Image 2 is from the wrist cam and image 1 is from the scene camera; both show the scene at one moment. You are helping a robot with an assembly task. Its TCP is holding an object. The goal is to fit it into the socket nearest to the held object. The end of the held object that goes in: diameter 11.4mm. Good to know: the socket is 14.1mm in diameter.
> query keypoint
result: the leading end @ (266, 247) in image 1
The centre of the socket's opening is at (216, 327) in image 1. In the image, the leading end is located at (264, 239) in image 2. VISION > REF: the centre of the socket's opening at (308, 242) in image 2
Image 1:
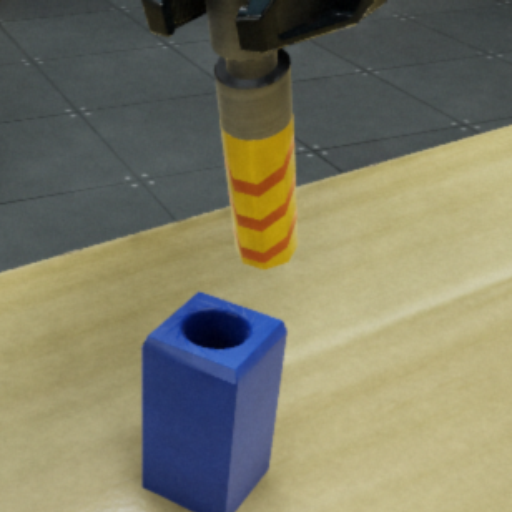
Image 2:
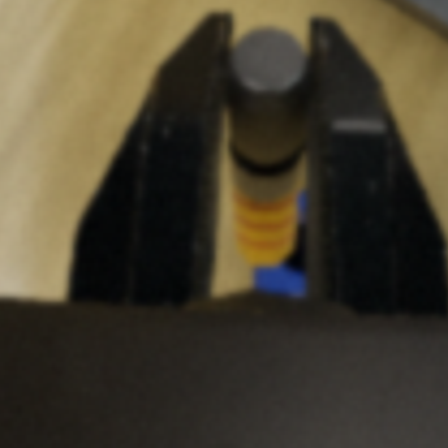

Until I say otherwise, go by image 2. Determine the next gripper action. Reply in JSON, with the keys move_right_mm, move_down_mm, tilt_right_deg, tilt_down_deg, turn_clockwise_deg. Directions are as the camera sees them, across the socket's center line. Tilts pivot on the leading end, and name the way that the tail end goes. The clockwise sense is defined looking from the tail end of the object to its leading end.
{"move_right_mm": 9.8, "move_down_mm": -0.3, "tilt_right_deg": 0, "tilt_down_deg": 19, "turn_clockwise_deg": 0}
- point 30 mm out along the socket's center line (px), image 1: (224, 202)
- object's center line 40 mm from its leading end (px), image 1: (252, 71)
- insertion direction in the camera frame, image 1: [0.00, 0.77, 0.64]
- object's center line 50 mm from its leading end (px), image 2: (267, 115)
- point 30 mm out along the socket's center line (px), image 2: (316, 236)
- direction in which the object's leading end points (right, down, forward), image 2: [-0.07, 0.49, 0.87]
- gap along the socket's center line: 22.7 mm
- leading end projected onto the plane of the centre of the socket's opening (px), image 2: (264, 243)
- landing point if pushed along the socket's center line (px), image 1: (256, 340)
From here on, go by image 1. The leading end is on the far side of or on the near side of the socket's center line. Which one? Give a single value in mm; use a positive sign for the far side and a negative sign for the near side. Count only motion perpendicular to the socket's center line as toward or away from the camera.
-3.8
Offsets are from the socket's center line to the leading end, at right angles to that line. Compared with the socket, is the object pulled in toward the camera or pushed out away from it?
Pulled in
